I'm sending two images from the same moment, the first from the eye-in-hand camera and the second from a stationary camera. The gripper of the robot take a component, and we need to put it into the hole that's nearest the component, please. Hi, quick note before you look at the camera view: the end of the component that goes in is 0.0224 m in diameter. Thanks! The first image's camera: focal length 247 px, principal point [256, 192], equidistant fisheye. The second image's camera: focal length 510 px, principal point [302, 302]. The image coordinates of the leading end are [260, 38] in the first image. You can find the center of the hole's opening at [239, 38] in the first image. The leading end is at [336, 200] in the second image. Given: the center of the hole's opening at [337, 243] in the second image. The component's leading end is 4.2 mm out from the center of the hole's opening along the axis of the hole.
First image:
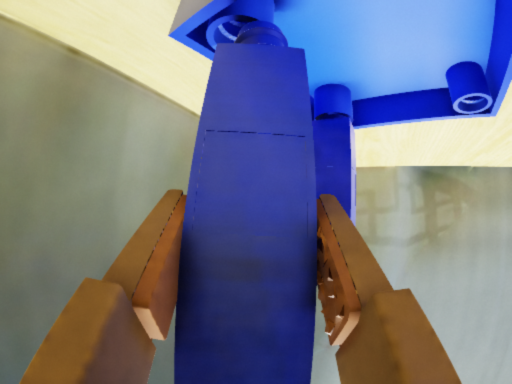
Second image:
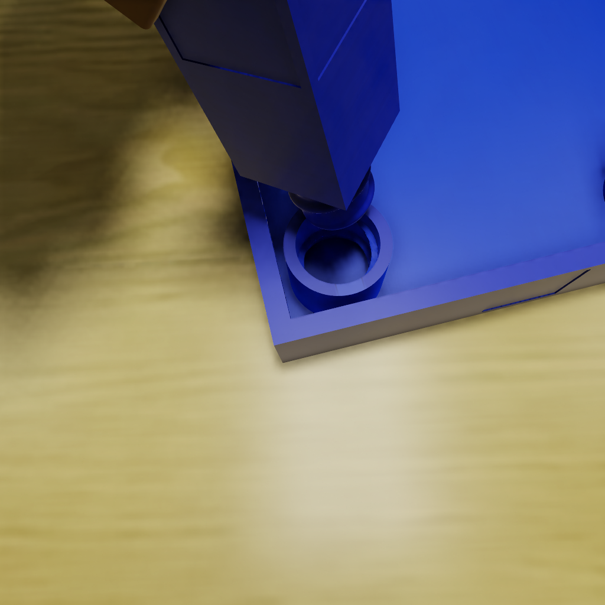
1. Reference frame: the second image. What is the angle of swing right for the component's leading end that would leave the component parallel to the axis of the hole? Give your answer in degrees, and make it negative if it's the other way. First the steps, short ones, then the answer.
Leading end at [336, 200]
50 mm back along its center line: [294, 62]
If it were straight, that would be at [340, 79]
The difference has a component of 48.3 px left
At about 5.11 px/mm, that's 48.3 / 5.11 = 9.5 mm
Its rear end leans asin(9.5 / 50) = 11° that way, so its leading end points right
Final answer: -11
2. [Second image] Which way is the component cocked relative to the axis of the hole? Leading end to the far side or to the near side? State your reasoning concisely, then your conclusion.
Leading end at [336, 200]
50 mm back along its center line: [294, 62]
If it were straight, that would be at [340, 79]
The difference has a component of 20.4 px to the far side
At about 4.28 px/mm, that's 20.4 / 4.28 = 4.8 mm
Its rear end leans asin(4.8 / 50) = 6° that way, so its leading end points to the near side
Final answer: near side
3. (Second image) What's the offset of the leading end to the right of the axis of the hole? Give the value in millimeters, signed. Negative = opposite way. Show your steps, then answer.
Leading end at [336, 200], hole at [337, 243]
Gap along the axis ≈ 4.2 mm
Pushed straight in, it lands at [335, 207]
Its miss has a component of 3.6 px left
Scale that way ≈ 3.43 px/mm
Offset = 3.6 / 3.43 = 1.0 mm
Final answer: -1.0
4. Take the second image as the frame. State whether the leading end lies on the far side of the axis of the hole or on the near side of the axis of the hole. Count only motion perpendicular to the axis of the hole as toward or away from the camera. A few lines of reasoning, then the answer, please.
The second image: leading end at [336, 200], hole at [337, 243]
The first image: leading end at [260, 38], hole at [239, 38]
Let g be the gap along the axis, d the offset away from the second image's camera, and s the offset to the right in the second image
s ≈ -1.0 mm
In the second image it looks 12.1 mm out along the axis: 0.38 g + 0.92 d + 0.01 s = 12.1
In the first image it looks -1.4 mm out along the axis: 0.74 g - 0.34 d + 0.58 s = -1.4
Solving: g = 4.2 mm, d = 11.4 mm
Final answer: far side
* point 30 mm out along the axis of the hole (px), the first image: [232, 90]
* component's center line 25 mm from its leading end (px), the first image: [258, 74]
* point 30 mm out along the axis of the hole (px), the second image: [340, 193]
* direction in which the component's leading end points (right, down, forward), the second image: [0.23, 0.37, 0.90]
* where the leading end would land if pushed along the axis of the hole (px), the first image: [261, 31]
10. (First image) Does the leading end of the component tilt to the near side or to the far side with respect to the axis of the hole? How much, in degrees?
far side, 12°
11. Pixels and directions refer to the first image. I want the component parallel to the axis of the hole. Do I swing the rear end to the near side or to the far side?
far side
